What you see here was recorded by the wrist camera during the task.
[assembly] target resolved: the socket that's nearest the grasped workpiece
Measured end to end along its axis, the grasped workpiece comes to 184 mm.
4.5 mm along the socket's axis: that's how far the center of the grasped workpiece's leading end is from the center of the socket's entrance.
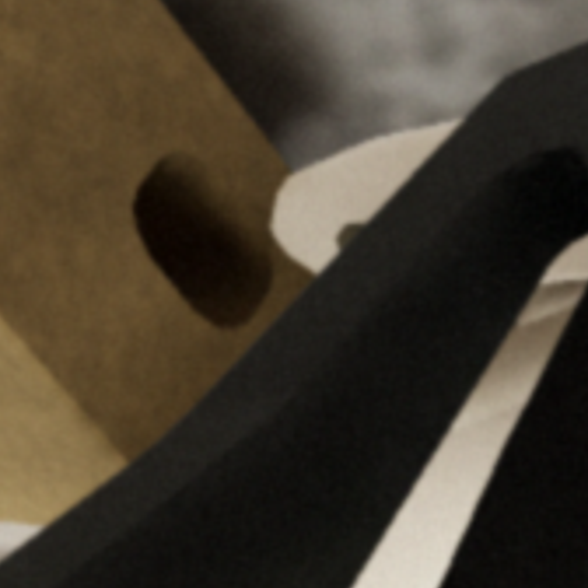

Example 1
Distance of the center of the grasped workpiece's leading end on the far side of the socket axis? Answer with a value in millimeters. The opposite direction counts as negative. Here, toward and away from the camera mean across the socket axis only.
4.9
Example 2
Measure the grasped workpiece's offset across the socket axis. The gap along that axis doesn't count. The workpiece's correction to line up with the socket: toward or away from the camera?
Toward
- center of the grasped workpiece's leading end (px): (290, 231)
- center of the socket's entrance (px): (205, 239)
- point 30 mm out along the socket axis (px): (497, 200)
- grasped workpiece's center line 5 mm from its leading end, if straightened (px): (334, 226)
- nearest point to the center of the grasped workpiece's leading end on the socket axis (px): (242, 234)
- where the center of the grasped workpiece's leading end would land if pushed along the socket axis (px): (253, 236)
